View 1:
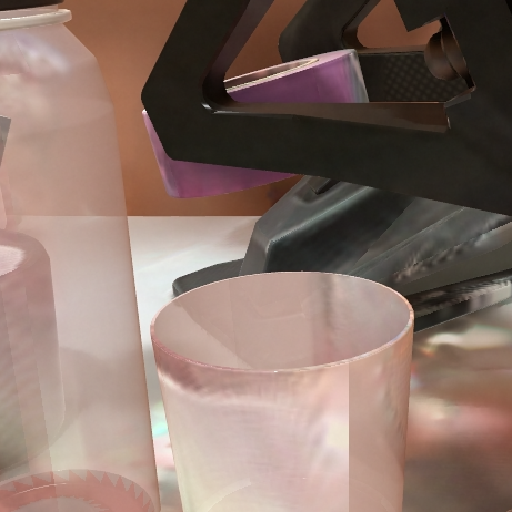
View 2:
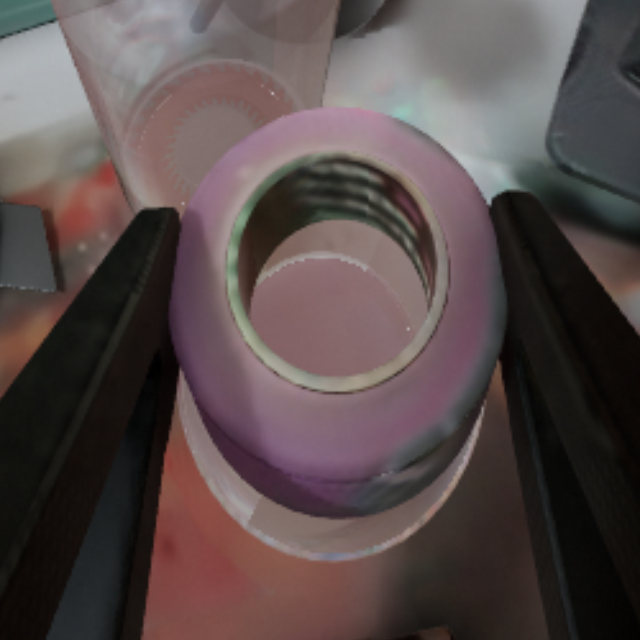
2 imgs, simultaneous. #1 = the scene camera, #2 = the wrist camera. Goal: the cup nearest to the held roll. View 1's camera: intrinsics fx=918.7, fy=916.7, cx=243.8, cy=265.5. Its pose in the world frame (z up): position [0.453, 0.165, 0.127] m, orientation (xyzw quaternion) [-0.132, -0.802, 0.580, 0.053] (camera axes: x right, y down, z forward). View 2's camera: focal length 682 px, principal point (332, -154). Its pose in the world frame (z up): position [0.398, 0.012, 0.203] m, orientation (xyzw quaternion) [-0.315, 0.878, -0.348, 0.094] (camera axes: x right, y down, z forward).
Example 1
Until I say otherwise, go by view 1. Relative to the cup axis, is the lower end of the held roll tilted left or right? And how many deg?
12.1° right

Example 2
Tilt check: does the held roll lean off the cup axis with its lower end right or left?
Right

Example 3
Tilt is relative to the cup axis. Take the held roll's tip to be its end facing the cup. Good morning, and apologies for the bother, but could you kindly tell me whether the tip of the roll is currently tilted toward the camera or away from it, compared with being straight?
Toward

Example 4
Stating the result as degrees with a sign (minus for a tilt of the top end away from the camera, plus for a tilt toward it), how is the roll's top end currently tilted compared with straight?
-3.6°

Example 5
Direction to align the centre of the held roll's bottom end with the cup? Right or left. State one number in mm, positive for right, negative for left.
+0.1

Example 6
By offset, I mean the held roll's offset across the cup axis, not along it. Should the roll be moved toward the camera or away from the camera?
away from the camera

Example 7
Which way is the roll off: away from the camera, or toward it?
toward

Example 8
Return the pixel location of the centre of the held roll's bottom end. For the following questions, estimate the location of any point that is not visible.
(271, 164)

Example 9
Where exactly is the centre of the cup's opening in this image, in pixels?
(281, 314)

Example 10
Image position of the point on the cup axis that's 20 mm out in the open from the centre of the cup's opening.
(275, 223)

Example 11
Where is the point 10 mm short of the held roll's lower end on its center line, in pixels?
(257, 114)

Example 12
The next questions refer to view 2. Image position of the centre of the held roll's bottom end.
(338, 311)

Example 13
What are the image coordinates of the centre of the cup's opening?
(333, 338)

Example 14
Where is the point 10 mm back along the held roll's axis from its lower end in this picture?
(338, 280)

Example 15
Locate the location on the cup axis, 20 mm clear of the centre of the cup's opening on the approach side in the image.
(340, 320)

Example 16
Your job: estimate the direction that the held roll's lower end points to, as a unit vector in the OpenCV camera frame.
[0.02, 0.81, 0.59]

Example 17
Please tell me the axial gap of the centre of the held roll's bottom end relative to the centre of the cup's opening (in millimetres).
32.6

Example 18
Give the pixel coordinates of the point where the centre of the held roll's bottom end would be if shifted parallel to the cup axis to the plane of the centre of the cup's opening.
(327, 341)

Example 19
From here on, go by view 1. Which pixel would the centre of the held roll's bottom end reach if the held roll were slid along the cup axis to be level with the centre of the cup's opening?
(280, 316)
